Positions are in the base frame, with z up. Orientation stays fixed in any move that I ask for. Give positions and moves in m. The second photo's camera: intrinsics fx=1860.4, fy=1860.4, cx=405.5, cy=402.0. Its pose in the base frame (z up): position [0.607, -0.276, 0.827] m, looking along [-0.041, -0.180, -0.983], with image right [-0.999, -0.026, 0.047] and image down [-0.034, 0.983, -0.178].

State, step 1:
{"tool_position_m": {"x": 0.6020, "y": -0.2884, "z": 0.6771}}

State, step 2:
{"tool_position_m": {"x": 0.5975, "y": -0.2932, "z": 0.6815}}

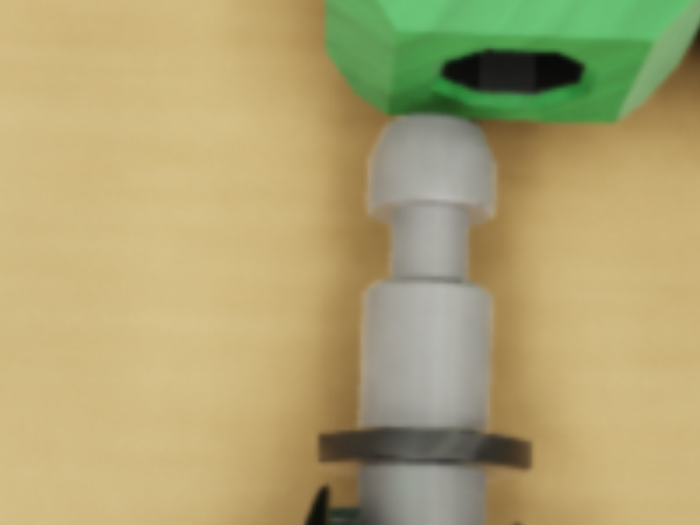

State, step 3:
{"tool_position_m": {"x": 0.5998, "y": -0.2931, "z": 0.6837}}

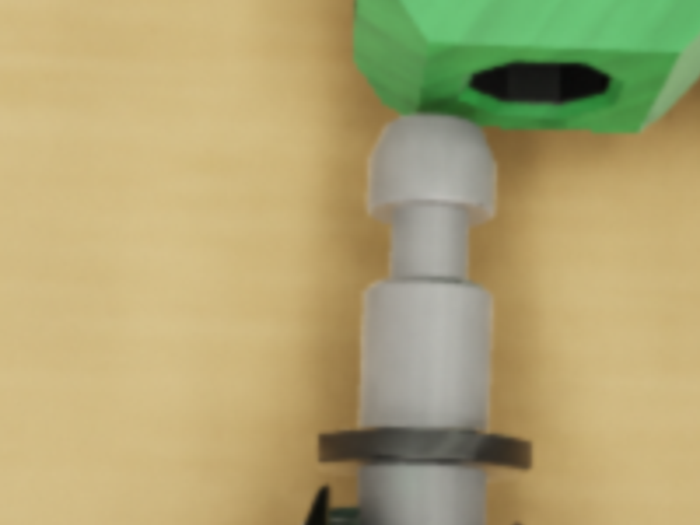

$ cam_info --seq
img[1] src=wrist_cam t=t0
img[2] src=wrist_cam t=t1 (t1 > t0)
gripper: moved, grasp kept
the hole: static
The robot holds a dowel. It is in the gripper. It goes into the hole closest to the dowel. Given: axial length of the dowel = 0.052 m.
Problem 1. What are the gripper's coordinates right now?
{"x": 0.5998, "y": -0.2931, "z": 0.6837}
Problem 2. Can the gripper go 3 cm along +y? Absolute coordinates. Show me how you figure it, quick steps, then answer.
Now at {"x": 0.5998, "y": -0.2931, "z": 0.6837}
Move by {"x": 0.0000, "y": 0.0300, "z": 0.0000}
x: 0.5998 + 0.0000 = 0.5998
y: -0.2931 + 0.0300 = -0.2631
z: 0.6837 + 0.0000 = 0.6837
Answer: {"x": 0.5998, "y": -0.2631, "z": 0.6837}
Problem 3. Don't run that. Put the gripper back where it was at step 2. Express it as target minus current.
{"x": -0.0023, "y": -0.0001, "z": -0.0022}
